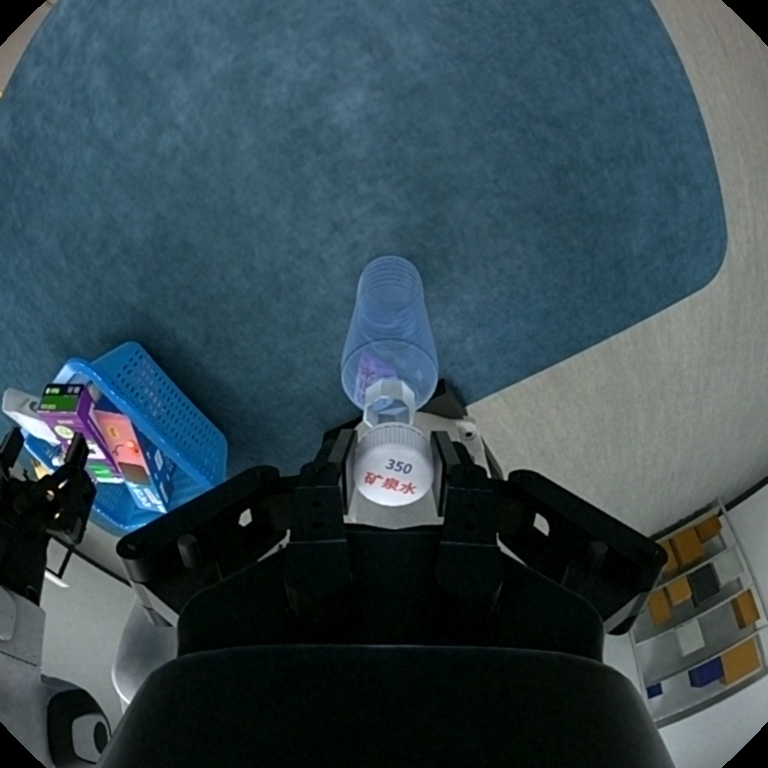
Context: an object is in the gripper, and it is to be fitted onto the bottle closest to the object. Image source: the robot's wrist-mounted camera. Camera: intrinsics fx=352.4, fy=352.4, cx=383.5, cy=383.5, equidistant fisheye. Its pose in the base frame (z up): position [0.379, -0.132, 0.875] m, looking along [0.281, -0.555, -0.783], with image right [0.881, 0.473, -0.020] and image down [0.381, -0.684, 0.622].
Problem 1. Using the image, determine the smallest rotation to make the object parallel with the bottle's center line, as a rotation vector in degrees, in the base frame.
[12, 7, 0]

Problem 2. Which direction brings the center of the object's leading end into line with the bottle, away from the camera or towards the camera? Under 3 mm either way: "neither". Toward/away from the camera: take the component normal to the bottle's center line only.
away

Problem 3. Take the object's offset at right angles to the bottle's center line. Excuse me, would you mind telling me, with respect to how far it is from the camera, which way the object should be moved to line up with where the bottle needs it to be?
Farther from the camera

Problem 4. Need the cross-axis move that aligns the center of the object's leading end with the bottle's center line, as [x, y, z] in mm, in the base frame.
[0.5, -5.7, 0.0]

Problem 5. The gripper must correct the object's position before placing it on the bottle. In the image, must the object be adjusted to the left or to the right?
To the left

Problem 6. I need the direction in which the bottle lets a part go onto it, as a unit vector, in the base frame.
[0.00, 0.00, -1.00]

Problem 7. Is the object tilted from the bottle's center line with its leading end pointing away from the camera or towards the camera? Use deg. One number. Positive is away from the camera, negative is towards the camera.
14

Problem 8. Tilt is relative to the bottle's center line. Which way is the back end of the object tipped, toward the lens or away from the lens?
Toward the lens

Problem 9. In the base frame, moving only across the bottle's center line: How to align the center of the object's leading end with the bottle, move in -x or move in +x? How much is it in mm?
+x, 0.5 mm

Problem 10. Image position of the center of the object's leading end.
[393, 453]

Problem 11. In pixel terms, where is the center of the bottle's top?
[389, 415]

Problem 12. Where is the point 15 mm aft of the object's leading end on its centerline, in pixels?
[393, 475]

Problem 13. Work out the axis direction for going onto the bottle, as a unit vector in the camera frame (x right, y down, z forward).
[0.02, -0.62, 0.78]

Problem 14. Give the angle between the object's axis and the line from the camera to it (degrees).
36 degrees

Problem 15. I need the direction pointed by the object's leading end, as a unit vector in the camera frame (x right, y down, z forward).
[0.03, -0.42, 0.91]

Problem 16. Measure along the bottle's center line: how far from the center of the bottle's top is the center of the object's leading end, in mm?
29.8 mm

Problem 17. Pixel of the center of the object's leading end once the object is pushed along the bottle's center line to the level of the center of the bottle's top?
[393, 408]
